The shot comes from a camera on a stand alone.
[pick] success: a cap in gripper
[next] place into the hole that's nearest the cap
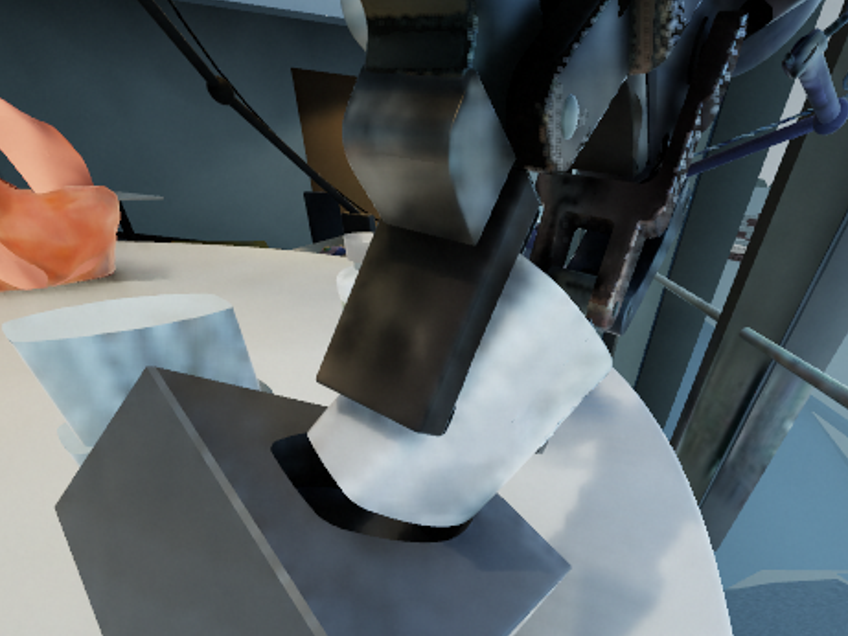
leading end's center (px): (411, 472)
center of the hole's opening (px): (396, 482)
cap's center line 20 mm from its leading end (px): (473, 404)
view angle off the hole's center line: 66°
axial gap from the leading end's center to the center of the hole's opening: 3.0 mm
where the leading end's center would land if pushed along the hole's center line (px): (403, 483)
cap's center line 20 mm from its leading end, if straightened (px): (468, 399)
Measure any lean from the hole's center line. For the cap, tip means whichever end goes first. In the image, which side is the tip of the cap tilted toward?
Left
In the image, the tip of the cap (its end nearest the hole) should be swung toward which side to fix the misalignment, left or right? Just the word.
right
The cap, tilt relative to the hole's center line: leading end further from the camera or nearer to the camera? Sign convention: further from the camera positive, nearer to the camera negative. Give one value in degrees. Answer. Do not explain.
2
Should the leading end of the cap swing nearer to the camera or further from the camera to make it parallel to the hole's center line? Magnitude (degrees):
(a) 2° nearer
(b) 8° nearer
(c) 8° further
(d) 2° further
a
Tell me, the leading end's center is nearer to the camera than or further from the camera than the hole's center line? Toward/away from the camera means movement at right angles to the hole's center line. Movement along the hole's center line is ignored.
further
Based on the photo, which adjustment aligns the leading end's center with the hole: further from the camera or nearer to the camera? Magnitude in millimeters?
1.7 mm nearer
